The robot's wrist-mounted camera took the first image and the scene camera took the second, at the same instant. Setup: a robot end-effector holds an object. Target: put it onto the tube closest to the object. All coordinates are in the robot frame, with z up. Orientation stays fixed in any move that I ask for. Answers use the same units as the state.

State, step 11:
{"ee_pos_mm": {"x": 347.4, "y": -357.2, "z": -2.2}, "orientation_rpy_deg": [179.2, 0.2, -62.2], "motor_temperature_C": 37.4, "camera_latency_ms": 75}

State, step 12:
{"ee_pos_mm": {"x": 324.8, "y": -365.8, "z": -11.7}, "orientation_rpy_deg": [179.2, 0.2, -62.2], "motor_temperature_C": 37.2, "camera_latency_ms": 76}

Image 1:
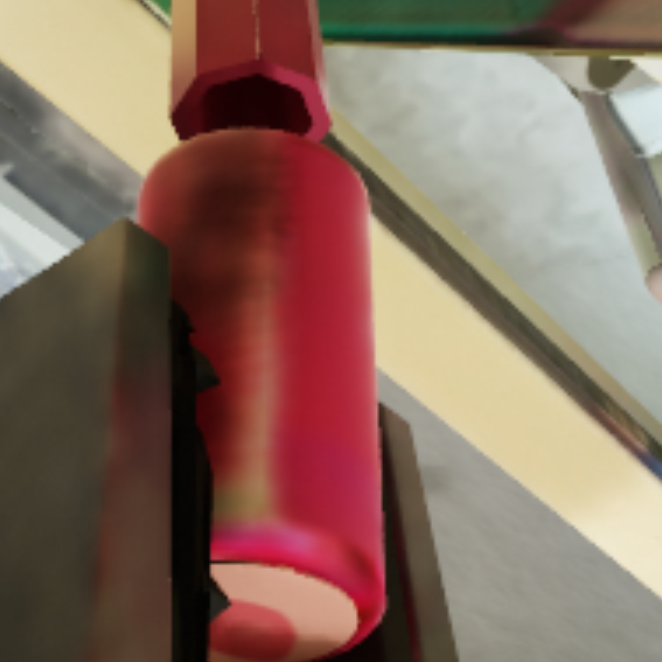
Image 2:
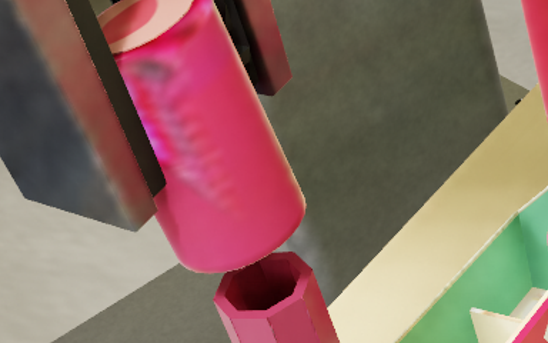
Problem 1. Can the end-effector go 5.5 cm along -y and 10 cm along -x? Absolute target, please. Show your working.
Now at {"x": 324.8, "y": -365.8, "z": -11.7}
Move by {"x": -100.0, "y": -55.0, "z": 0.0}
x: 324.8 - 100.0 = 224.8
y: -365.8 - 55.0 = -420.8
z: -11.7 + 0.0 = -11.7
So: {"x": 224.8, "y": -420.8, "z": -11.7}
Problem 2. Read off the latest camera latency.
76 ms
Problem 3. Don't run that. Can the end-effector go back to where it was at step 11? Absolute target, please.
{"x": 347.4, "y": -357.2, "z": -2.2}
